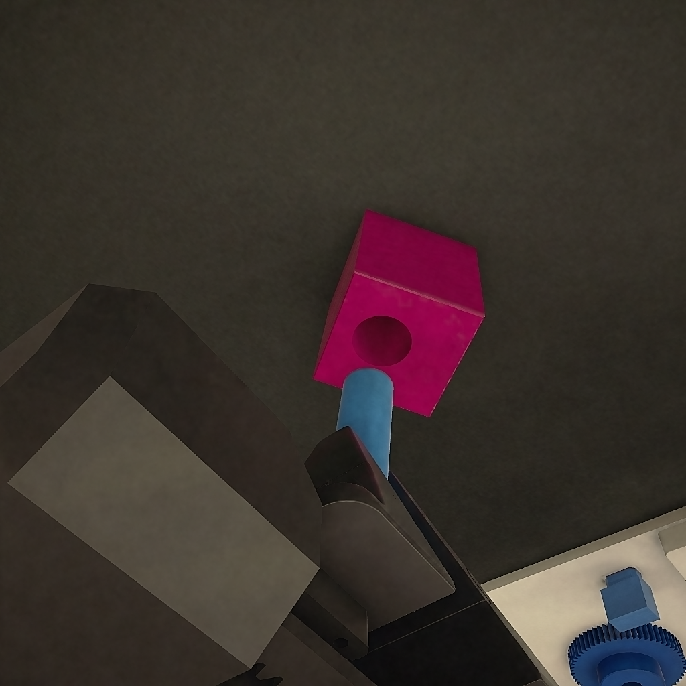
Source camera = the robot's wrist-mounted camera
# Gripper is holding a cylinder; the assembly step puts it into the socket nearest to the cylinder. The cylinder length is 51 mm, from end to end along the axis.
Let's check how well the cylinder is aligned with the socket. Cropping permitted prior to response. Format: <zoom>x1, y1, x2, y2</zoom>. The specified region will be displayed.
<zoom>220, 290, 430, 500</zoom>
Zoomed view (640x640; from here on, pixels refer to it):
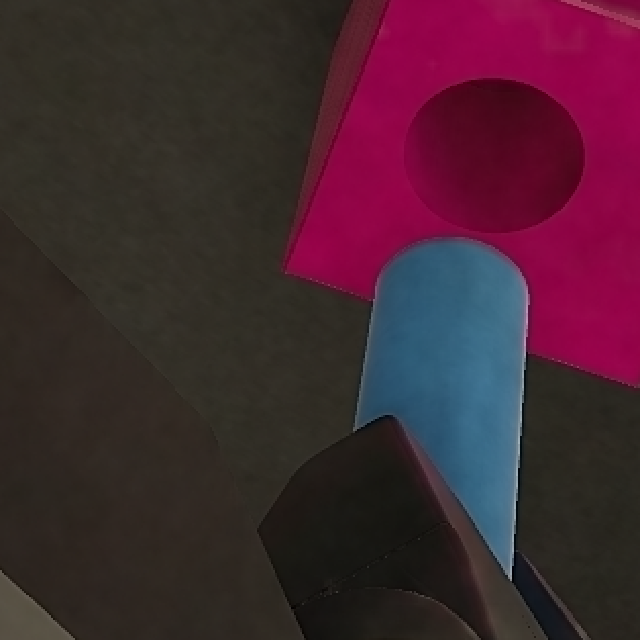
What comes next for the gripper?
Move the cylinder 0.3 cm right and 0.3 cm towards the camera. Then slide it straight in.
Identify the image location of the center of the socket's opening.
(493, 157)
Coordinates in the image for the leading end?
(452, 295)
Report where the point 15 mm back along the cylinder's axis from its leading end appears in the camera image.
(442, 391)
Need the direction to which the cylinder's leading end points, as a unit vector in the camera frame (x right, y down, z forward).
[0.10, -0.58, 0.81]
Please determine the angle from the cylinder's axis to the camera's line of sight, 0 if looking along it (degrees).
39.2
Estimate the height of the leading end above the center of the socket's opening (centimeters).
2.2
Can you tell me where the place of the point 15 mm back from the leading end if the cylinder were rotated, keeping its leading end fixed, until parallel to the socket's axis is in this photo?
(441, 388)
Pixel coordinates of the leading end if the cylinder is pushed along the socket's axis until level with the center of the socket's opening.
(467, 173)
